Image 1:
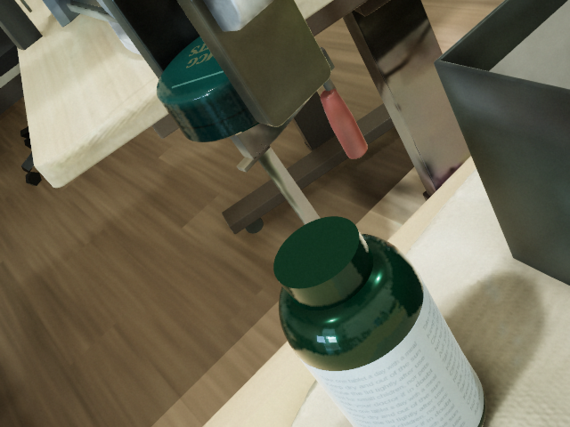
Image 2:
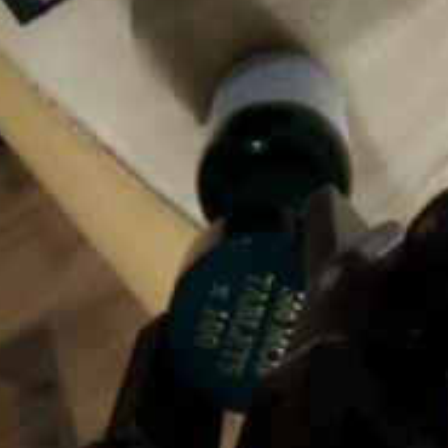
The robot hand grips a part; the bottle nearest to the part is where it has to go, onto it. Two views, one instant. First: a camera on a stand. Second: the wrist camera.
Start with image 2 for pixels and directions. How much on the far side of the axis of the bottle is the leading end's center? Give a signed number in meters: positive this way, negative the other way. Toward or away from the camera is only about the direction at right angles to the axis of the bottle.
-0.0083

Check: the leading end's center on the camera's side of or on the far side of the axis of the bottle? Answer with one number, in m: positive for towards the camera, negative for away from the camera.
0.0083

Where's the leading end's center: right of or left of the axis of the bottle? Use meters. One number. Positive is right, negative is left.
-0.0003

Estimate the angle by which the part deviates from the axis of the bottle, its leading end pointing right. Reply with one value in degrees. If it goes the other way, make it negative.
1

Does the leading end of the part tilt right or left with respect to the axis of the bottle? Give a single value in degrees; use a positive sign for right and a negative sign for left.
1

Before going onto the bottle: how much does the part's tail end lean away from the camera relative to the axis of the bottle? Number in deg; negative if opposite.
1

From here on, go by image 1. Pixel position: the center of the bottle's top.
(315, 251)

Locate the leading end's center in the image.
(246, 93)

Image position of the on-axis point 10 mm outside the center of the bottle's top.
(301, 230)

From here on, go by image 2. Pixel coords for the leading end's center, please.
(269, 293)

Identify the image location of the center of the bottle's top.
(274, 214)

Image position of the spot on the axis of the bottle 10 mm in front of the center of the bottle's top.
(273, 229)

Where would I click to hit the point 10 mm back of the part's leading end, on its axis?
(267, 319)

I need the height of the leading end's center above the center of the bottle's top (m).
0.0599 m

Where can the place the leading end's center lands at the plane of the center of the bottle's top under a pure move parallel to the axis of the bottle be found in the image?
(274, 186)

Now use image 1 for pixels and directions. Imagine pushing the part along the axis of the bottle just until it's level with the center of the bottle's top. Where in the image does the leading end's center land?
(339, 241)
